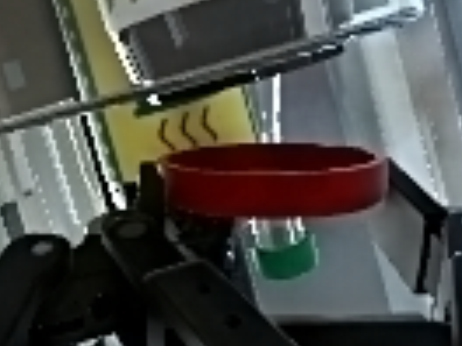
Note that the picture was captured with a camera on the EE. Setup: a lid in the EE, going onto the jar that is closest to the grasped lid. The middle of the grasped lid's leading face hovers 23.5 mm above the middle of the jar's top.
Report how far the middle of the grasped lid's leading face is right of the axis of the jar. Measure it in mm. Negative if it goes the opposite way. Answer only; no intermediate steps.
0.0

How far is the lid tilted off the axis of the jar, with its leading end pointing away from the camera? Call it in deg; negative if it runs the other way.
3.8

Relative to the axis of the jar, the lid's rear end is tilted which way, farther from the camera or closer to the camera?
closer

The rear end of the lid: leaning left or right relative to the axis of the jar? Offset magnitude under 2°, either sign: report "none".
left

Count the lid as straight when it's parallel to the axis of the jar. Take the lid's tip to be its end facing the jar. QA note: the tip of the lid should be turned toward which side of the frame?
Left

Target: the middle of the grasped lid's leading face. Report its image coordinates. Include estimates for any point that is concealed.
(267, 155)

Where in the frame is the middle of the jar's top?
(246, 77)

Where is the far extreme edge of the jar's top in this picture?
(245, 71)

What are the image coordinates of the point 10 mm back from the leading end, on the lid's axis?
(268, 189)

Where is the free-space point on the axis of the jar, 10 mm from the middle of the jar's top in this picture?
(255, 110)

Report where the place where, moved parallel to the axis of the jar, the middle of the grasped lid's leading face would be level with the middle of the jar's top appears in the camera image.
(246, 77)

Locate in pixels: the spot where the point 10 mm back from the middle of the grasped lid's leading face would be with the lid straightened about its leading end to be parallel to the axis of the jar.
(275, 188)
